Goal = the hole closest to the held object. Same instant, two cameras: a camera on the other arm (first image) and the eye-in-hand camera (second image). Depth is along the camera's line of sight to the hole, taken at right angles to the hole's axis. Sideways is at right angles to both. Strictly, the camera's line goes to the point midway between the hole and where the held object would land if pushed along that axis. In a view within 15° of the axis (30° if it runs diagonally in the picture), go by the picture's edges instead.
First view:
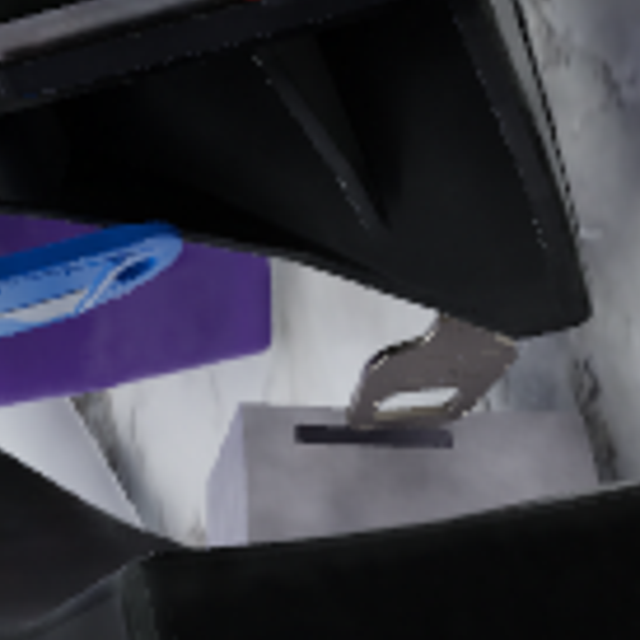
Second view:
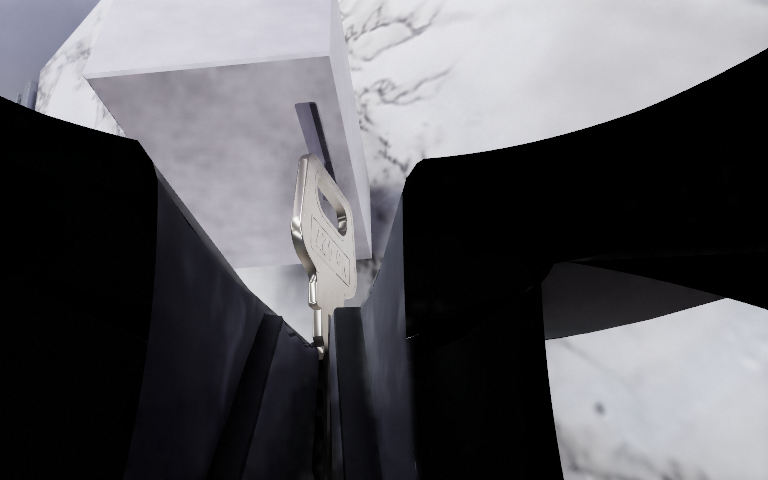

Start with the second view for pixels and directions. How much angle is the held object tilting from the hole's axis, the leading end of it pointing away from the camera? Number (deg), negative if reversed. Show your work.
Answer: If it were straight, the held object would be seen about 51° from end-on
It's seen about 56° from end-on
Its back end leans 56 - 51 = 5° away from the camera, so its leading end points towards the camera
Answer: -5
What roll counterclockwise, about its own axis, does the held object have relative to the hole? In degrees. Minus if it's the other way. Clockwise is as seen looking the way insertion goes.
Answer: 11
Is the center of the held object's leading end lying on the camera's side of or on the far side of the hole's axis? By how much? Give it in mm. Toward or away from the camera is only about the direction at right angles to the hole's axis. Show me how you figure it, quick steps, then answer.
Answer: The second view: leading end at (328, 180), hole at (320, 157)
The first view: leading end at (401, 422), hole at (375, 436)
Let g be the gap along the axis, d the offset away from the second view's camera, and s the offset to the right in the second view
s ≈ 1.7 mm
In the second view it looks 4.2 mm out along the axis: 0.75 g + 0.67 d - 0.01 s = 4.2
In the first view it looks 2.8 mm across the axis (right is positive): 0.96 d - 0.29 s = 2.8
Solving: g = 2.6 mm, d = 3.4 mm
Answer: 3.4 mm to the far side
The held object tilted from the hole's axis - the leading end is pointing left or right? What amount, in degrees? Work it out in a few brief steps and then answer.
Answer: Leading end at (328, 180)
30 mm back along its center line: (326, 338)
If it were straight, that would be at (324, 331)
The difference has a component of 2.5 px right
At about 6.41 px/mm, that's 2.5 / 6.41 = 0.4 mm
Its back end leans asin(0.4 / 30) = 1° that way, so its leading end points left
Answer: 1 degree left
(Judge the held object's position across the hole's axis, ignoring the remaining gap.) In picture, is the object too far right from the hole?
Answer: Yes
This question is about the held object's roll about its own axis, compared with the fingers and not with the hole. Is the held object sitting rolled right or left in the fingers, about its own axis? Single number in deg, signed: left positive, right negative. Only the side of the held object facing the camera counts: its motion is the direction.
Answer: 20
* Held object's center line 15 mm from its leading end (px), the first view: (441, 364)
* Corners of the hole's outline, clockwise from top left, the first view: (294, 424), (450, 429), (453, 448), (296, 442)
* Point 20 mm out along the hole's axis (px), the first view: (414, 357)
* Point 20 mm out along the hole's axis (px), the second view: (316, 250)
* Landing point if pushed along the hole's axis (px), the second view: (329, 169)
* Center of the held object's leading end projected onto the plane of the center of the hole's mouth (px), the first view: (396, 432)
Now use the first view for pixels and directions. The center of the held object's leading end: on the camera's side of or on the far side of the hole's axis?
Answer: Far side
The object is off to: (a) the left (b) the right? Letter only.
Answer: b
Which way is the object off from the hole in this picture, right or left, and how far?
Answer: Right, 2.8 mm
